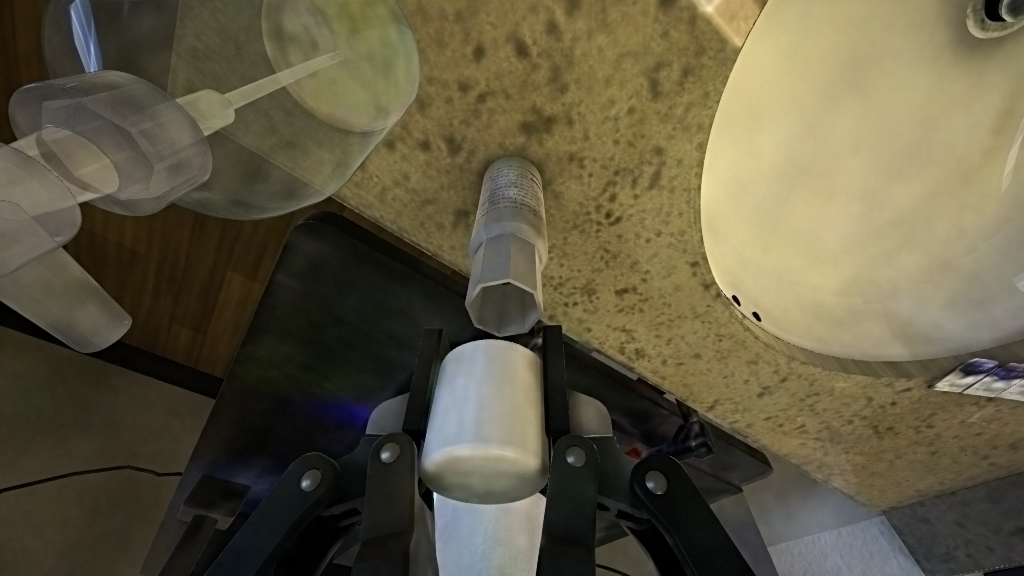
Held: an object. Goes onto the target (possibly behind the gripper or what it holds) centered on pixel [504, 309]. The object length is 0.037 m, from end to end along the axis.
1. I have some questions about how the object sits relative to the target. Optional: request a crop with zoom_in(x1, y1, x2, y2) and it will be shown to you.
zoom_in(370, 206, 740, 576)
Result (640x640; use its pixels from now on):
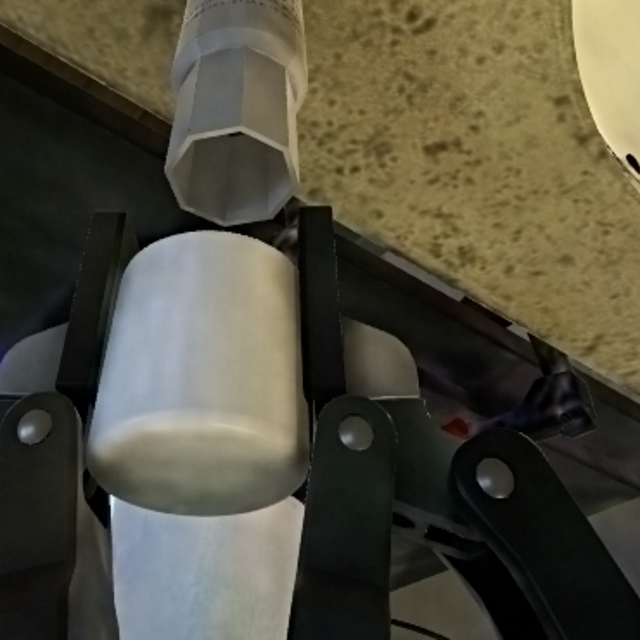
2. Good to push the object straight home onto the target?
No. Shift the object 0.2 cm to the right and 0.5 cm nearer to the camera. Then guide it straight on.
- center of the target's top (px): [232, 179]
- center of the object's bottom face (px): [214, 285]
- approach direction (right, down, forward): [0.03, -0.62, 0.78]
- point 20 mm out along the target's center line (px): [228, 247]
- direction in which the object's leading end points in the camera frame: [0.01, -0.64, 0.77]
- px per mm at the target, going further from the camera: 3.4
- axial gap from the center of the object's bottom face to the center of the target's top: 2.5 cm
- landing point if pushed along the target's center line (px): [221, 196]
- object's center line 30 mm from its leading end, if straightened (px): [201, 434]
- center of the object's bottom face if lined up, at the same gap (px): [227, 268]
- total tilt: 1°
